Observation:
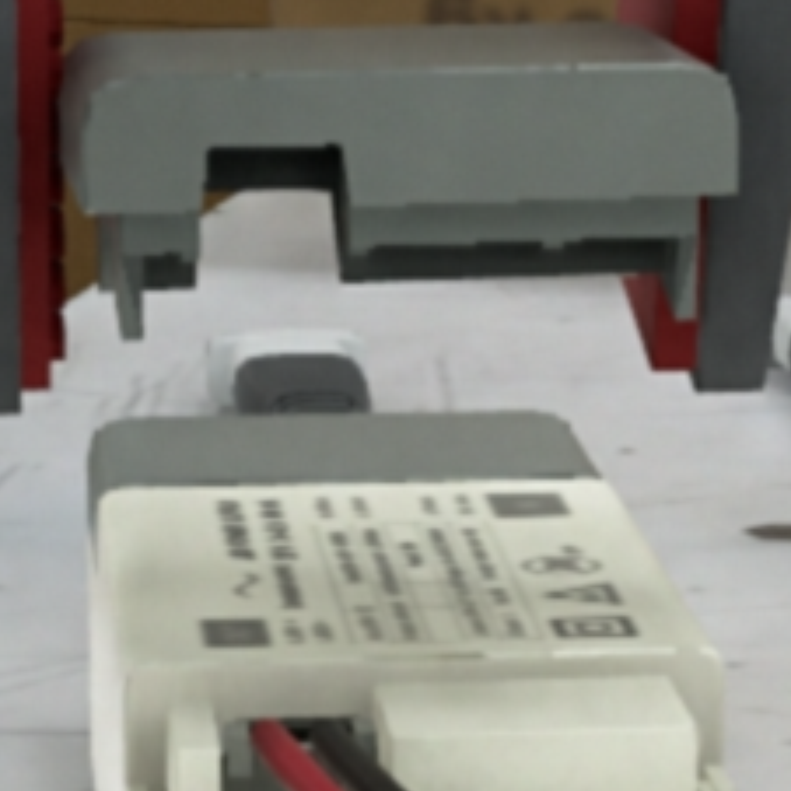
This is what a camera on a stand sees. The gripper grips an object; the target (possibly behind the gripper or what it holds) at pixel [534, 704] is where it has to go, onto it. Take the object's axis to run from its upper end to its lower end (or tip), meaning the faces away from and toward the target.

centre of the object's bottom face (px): (391, 311)
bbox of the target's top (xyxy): [371, 674, 701, 736]
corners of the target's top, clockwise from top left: (371, 684), (669, 674), (701, 724), (392, 736)
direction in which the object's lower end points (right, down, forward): [-0.01, 0.98, 0.19]
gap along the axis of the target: 26.3 mm
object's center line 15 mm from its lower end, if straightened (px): (391, 79)
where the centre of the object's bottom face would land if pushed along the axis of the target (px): (391, 708)
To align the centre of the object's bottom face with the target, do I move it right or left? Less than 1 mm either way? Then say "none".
right
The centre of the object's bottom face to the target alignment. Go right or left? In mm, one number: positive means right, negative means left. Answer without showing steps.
9.4
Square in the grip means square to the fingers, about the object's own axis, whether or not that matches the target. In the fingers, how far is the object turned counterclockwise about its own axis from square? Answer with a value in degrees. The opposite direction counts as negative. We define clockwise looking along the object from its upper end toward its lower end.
0
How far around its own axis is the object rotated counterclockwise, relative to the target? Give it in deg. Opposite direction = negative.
1
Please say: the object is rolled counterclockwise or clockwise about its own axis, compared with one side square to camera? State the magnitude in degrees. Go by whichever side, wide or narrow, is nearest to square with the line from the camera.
counterclockwise, 7 degrees
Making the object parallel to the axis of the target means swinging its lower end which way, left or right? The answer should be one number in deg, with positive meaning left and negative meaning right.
1
